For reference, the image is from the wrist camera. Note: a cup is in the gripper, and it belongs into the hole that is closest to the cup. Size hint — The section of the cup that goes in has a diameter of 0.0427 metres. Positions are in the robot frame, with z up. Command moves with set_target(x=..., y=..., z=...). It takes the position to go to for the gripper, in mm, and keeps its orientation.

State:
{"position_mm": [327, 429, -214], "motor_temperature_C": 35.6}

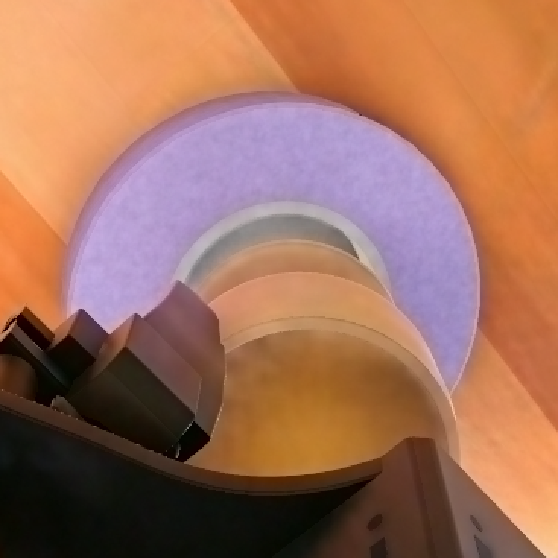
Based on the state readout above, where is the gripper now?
[327, 429, -214]
